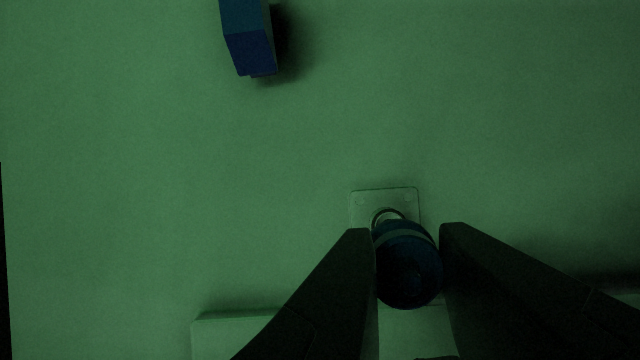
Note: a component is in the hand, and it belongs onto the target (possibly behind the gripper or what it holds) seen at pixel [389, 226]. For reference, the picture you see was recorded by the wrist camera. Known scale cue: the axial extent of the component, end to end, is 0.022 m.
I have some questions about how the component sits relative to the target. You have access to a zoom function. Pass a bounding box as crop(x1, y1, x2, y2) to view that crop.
crop(310, 170, 440, 300)
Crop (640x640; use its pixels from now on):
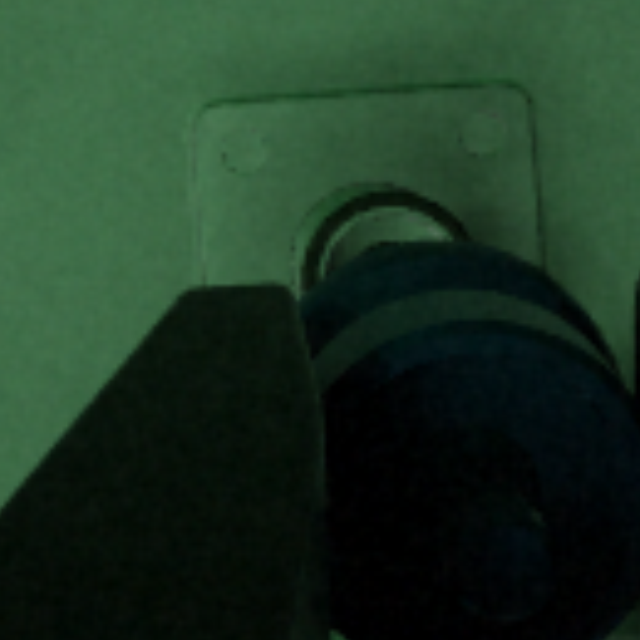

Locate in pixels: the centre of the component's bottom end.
(434, 412)

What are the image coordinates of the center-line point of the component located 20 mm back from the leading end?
(494, 548)

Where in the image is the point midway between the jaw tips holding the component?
(428, 408)

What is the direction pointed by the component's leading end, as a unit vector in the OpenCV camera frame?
[0.03, -0.11, 0.99]

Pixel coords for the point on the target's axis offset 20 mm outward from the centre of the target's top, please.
(425, 312)

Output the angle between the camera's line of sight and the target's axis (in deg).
5.3 degrees

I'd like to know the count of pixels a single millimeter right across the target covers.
21.5

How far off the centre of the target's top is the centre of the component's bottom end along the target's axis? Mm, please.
Can't tell exactly when looking along the axis: probably 15 to 30 mm. A side view would settle it.

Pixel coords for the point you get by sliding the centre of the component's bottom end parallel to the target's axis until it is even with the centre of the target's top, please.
(402, 370)

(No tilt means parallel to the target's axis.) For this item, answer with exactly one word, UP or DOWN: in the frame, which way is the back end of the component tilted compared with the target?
DOWN

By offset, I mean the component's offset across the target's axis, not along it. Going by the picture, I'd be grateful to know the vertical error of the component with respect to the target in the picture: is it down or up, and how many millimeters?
Down, 4.2 mm

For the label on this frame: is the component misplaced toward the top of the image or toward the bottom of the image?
Bottom
